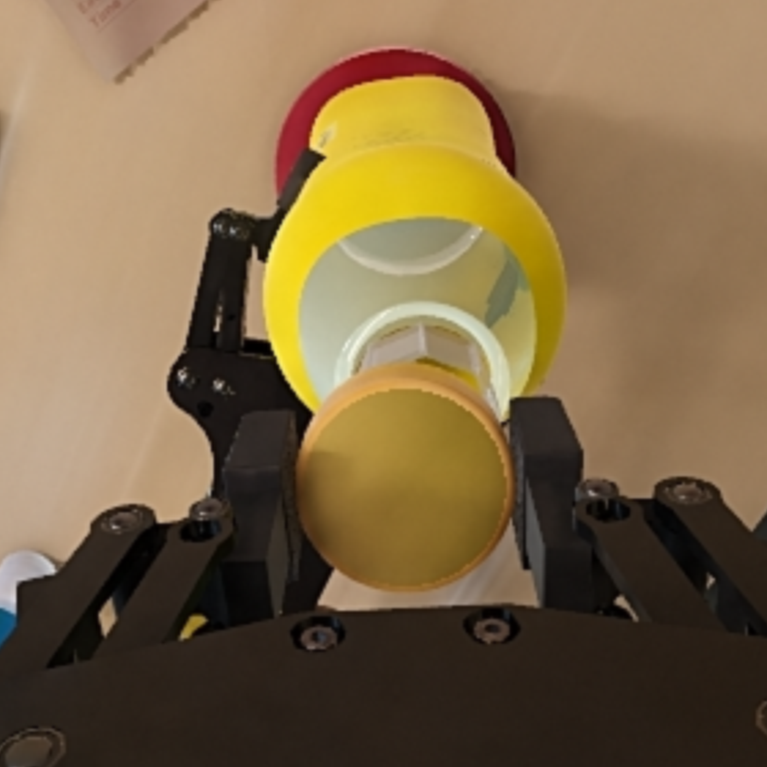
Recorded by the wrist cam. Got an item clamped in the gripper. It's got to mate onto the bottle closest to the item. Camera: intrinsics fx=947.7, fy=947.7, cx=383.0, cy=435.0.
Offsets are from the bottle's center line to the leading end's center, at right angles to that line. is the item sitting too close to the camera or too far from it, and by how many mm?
too close to the camera, 0.8 mm
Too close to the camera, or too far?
Too close.
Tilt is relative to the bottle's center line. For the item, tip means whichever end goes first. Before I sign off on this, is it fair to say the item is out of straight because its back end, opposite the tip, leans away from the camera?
No
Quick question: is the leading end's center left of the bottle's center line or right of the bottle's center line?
left
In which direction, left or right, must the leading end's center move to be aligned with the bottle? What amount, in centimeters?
right, 0.37 cm
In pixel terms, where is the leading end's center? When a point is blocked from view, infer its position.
[405, 464]
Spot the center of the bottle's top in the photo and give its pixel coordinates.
[425, 420]
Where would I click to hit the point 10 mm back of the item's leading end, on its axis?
[404, 479]
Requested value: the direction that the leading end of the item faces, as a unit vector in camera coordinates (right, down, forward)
[0.03, -0.17, 0.98]
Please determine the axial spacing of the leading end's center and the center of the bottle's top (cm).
1.68 cm
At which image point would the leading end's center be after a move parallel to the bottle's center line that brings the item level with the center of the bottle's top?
[402, 417]
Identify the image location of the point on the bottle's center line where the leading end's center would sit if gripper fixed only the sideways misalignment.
[429, 467]
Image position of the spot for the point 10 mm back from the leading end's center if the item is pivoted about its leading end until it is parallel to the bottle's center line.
[406, 497]
